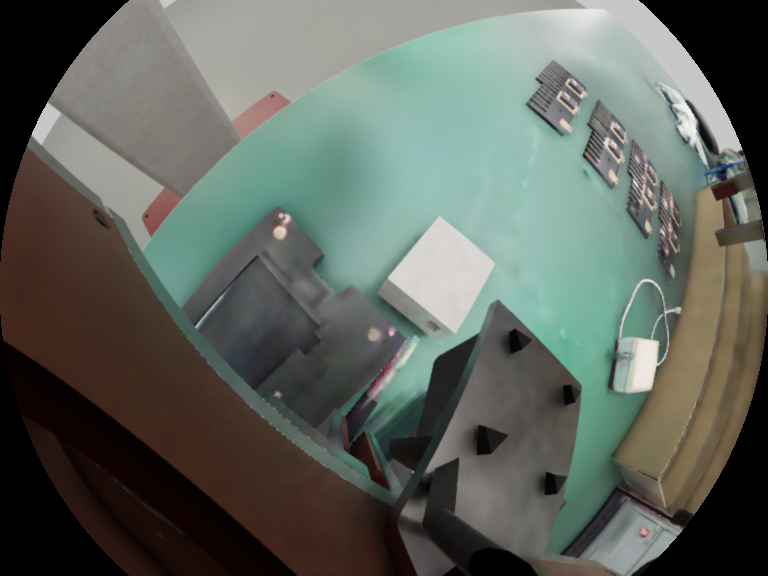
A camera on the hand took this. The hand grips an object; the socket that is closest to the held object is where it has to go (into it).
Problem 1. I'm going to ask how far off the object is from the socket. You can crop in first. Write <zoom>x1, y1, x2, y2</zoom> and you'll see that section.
<zoom>350, 300, 470, 420</zoom>
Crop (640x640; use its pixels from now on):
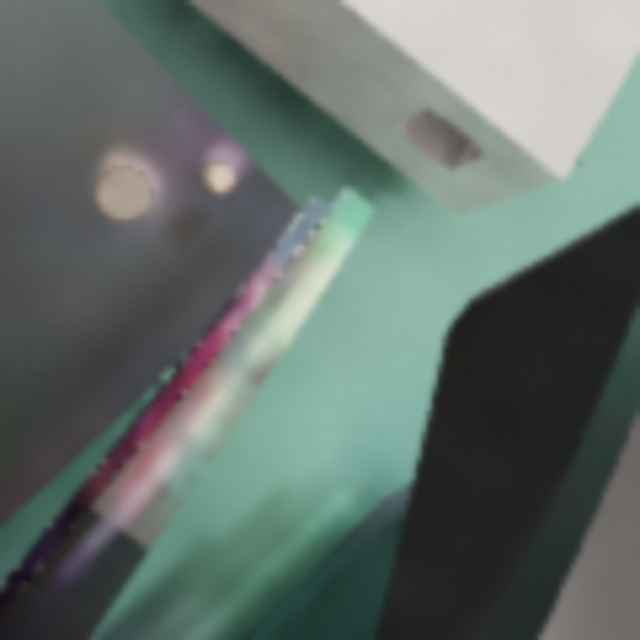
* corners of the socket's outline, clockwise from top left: [393, 126], [430, 106], [489, 154], [448, 171]
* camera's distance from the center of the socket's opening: 14.2 cm
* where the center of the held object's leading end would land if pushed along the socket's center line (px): [410, 105]
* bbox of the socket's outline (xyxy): [393, 106, 489, 171]

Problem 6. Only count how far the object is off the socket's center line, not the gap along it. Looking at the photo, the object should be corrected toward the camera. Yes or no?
No
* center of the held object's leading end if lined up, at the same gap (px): [375, 236]
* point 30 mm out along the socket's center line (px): [270, 386]
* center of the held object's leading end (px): [343, 202]

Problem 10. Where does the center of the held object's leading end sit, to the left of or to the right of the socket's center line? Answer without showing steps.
left
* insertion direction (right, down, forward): [0.58, -0.71, 0.40]
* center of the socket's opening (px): [440, 140]

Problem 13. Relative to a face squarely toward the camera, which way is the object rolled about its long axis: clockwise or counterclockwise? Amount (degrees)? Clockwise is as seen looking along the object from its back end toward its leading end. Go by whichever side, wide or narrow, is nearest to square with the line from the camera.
Hard to tell from this view: probably between 23° clockwise and 6° counterclockwise. I'd look again from closer, or from another side.

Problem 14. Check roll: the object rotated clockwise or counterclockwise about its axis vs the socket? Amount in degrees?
Can't tell exactly from this view: somewhere between 23° clockwise and 6° counterclockwise. A closer look or another angle would help.
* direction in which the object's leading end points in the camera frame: [0.57, -0.70, 0.42]
